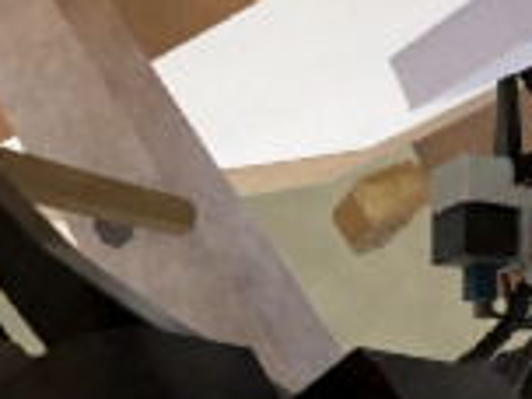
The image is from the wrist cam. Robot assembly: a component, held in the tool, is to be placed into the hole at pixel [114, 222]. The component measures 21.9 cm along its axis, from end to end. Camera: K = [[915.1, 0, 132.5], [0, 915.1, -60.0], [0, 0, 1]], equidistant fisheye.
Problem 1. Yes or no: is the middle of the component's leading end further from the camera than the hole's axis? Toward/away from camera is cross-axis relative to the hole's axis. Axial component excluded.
No
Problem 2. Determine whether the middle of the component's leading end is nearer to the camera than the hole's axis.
Yes
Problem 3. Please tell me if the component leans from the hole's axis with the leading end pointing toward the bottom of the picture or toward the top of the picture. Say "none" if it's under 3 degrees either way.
Down
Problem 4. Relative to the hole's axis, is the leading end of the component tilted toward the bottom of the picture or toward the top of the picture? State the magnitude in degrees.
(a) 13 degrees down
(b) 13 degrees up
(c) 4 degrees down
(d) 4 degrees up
a
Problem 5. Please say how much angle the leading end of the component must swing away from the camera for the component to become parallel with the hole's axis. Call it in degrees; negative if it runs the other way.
1
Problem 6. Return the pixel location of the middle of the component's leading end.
(180, 216)
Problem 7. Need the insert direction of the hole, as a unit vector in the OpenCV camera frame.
[0.54, 0.17, 0.82]
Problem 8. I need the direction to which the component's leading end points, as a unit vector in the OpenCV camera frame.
[0.58, 0.37, 0.73]
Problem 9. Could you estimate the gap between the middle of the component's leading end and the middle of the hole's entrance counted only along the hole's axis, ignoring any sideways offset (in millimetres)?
10.6
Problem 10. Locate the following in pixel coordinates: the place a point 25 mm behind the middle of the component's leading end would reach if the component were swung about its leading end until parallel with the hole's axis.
(117, 227)
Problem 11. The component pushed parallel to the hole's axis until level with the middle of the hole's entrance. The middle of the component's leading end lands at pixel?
(203, 213)
